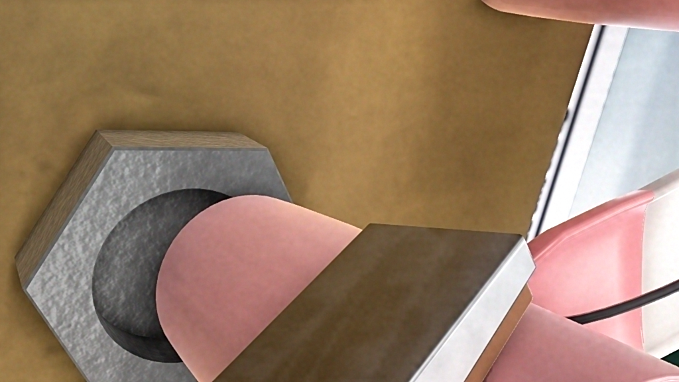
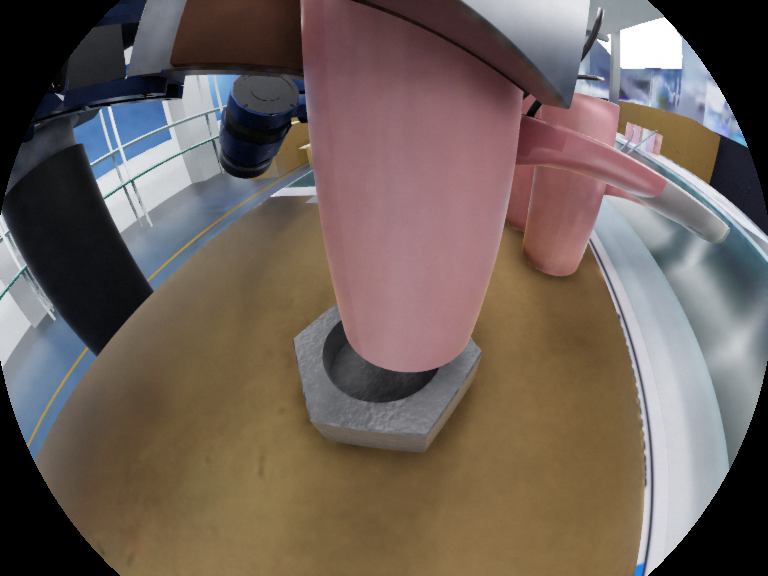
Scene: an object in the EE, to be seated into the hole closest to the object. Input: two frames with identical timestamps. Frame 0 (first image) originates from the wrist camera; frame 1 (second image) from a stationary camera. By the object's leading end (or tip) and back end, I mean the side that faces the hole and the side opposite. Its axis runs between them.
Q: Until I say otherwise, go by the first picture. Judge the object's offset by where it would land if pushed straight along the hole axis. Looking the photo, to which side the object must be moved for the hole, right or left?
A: Left

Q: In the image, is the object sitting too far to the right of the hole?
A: Yes

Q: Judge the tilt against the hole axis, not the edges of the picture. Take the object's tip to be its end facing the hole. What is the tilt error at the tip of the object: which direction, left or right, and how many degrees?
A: Left, 3.7°

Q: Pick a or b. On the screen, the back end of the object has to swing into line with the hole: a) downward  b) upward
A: a

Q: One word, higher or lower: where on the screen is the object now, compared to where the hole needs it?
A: higher
